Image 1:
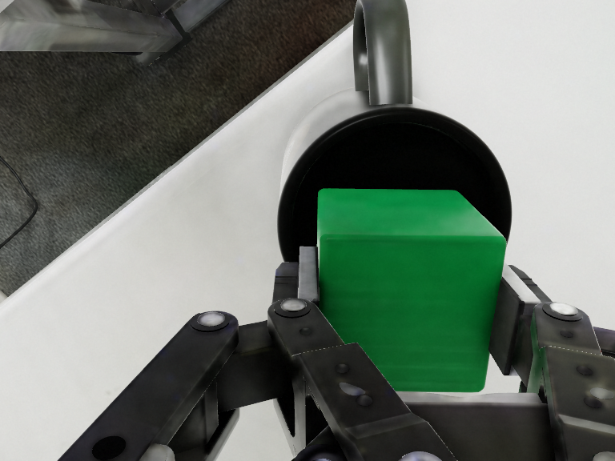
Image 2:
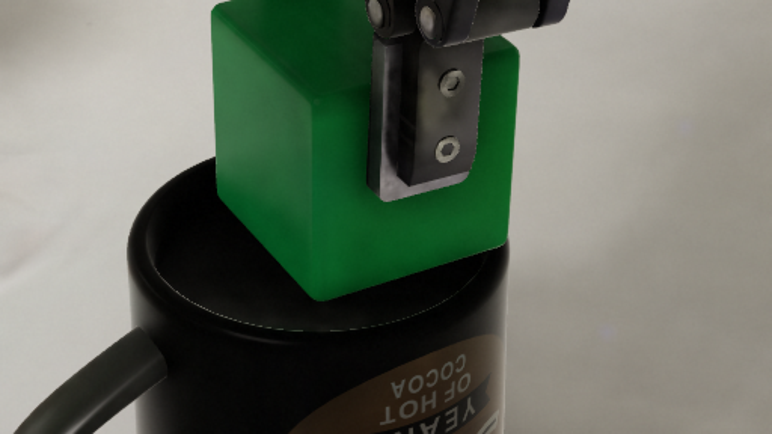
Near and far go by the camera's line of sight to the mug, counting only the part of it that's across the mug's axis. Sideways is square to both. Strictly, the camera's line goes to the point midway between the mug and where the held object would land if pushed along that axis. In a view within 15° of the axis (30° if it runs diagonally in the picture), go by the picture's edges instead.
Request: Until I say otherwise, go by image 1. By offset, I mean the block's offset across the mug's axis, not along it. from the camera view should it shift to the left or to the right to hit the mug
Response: to the right
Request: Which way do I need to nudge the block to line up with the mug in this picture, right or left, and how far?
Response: Right, 7.1 mm
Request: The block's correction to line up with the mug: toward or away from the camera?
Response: Toward
